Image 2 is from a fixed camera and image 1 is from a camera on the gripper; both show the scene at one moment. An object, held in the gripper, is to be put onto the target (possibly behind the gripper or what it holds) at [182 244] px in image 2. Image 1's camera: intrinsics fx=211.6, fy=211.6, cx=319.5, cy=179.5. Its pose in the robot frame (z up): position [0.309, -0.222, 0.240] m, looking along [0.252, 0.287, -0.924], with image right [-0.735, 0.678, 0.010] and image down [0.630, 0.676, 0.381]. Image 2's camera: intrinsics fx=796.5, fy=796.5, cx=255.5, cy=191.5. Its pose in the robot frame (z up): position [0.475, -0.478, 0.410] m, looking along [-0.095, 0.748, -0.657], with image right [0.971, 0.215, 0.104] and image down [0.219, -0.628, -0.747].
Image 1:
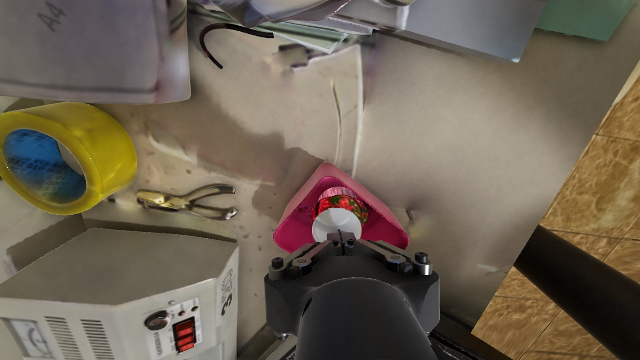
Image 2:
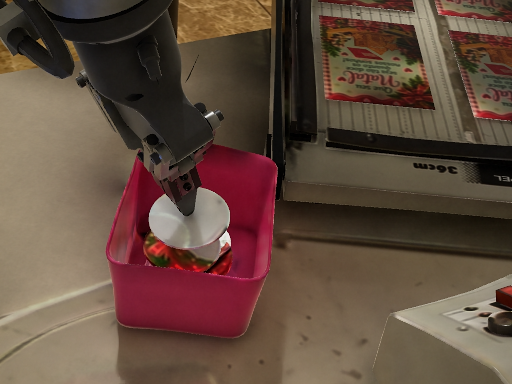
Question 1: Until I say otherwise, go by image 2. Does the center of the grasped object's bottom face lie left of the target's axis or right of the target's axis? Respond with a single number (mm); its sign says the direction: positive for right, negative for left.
4
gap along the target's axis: 30 mm

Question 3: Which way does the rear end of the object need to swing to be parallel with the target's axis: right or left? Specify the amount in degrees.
right, 5 deg
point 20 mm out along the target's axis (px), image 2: (183, 223)
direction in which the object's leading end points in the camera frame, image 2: [-0.01, 0.68, 0.73]
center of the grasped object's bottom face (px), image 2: (189, 218)
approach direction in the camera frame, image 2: [-0.10, 0.75, 0.66]

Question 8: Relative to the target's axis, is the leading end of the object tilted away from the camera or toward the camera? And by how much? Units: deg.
away, 6 deg

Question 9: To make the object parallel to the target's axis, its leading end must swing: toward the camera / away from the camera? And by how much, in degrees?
toward, 6 deg
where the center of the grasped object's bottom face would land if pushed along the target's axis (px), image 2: (187, 250)
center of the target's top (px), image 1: (340, 215)

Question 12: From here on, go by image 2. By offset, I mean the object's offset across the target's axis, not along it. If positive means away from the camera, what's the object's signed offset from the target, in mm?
-6 mm

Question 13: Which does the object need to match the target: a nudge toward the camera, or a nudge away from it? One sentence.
It needs a nudge away from the camera.
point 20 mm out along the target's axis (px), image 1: (342, 224)
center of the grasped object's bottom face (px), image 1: (336, 230)
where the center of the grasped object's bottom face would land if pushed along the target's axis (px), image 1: (334, 215)
